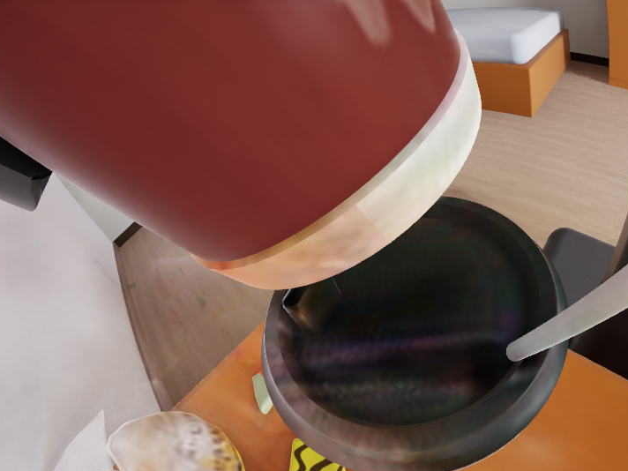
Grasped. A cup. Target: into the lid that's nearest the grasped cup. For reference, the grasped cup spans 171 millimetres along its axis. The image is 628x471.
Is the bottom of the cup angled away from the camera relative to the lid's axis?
yes
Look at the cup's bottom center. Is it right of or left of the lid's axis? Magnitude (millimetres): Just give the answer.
left, 4.3 mm
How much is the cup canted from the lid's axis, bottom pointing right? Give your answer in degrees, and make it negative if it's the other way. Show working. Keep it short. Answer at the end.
Bottom at [329, 148]
30 mm back along its center line: [226, 40]
If it were straight, that would be at [269, 13]
The difference has a component of 48.7 px left
At about 5.8 px/mm, that's 48.7 / 5.8 = 8.4 mm
Its top leans asin(8.4 / 30) = 16° that way, so its bottom points right
=> 16
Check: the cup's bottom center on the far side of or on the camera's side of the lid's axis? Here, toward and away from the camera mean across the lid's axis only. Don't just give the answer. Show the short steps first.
Bottom at [329, 148], lid at [401, 291]
Gap along the axis ≈ 38.9 mm
Pushed straight in, it lands at [376, 268]
Its miss has a component of 29.4 px away from the camera
Scale that way ≈ 2.82 px/mm
Offset = 29.4 / 2.82 = 10.4 mm
=> far side
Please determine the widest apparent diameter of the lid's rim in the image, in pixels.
265 px
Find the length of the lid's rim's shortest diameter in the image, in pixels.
219 px
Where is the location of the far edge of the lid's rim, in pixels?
[371, 212]
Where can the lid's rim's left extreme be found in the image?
[277, 331]
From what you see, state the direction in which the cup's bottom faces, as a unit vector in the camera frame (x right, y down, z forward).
[0.58, 0.49, 0.65]
